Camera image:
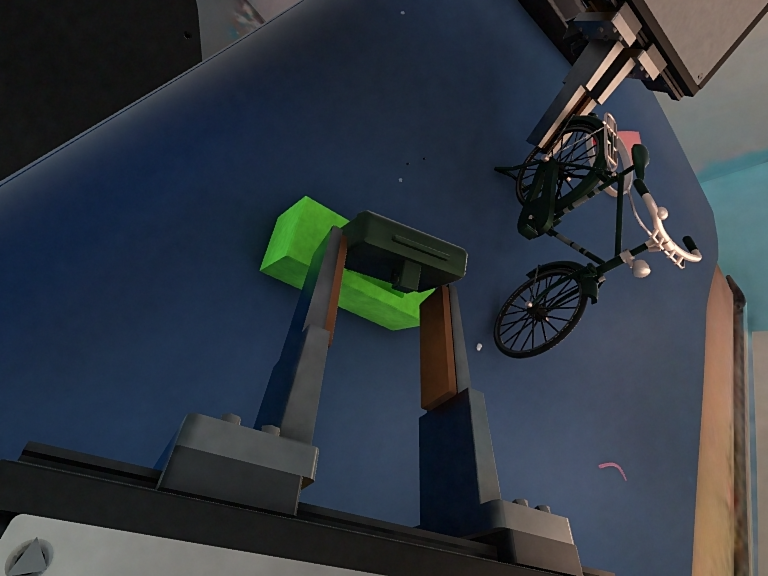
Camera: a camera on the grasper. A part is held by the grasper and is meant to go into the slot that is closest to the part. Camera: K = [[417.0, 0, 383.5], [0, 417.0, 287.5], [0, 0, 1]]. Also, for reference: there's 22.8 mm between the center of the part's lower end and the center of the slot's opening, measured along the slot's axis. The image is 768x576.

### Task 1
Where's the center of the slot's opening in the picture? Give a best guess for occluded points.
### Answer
(369, 263)
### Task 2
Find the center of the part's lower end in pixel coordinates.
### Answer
(379, 263)
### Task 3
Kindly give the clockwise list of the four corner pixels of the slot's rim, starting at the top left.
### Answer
(332, 223), (409, 266), (403, 299), (322, 258)
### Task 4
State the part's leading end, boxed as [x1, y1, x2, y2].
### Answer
[326, 230, 425, 293]
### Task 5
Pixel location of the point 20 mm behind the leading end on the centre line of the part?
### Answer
(403, 250)
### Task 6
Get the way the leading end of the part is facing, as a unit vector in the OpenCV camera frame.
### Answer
[-0.45, 0.17, 0.87]
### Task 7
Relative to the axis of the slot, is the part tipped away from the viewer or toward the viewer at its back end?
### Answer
toward
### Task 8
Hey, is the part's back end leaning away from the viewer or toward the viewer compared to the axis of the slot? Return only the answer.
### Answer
toward
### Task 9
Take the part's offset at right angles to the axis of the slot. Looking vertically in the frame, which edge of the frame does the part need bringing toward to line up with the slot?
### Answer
The top edge
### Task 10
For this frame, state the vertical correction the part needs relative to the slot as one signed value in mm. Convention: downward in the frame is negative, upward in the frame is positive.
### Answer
+1.7 mm
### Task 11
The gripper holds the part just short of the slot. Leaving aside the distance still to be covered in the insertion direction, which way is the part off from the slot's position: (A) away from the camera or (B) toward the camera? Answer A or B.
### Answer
B
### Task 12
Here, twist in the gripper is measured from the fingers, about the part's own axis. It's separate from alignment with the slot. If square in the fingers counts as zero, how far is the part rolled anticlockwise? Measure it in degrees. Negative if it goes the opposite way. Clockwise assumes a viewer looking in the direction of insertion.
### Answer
7
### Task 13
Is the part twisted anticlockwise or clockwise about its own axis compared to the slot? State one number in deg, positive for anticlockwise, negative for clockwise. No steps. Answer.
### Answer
5
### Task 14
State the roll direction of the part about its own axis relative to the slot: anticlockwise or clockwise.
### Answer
anticlockwise
